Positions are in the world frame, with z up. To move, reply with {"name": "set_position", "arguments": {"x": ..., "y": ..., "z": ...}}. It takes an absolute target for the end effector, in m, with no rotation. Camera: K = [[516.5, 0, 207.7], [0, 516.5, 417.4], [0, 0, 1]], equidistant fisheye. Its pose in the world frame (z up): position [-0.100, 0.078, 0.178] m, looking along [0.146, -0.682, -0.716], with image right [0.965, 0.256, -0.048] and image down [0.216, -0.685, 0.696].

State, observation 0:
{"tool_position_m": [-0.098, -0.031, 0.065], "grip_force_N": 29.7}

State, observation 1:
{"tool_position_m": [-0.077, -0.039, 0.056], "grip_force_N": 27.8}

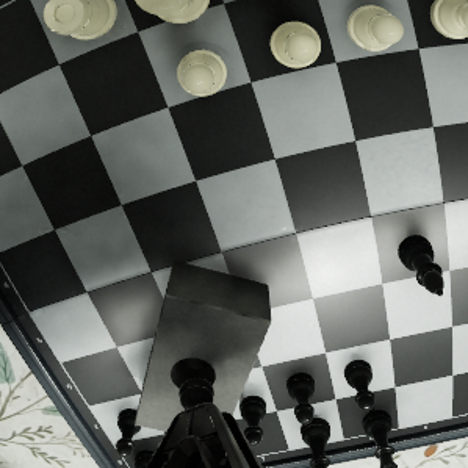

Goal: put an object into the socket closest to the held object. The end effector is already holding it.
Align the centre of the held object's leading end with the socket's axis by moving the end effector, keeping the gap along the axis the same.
{"name": "set_position", "arguments": {"x": -0.079, "y": -0.039, "z": 0.056}}
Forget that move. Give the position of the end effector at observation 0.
[-0.098, -0.031, 0.065]
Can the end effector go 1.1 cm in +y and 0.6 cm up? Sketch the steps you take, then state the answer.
Now at [-0.077, -0.039, 0.056]
Move by [0.000, 0.011, 0.006]
x: -0.077 + 0.000 = -0.077
y: -0.039 + 0.011 = -0.028
z: 0.056 + 0.006 = 0.062
So: {"name": "set_position", "arguments": {"x": -0.077, "y": -0.028, "z": 0.062}}
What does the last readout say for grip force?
27.8 N
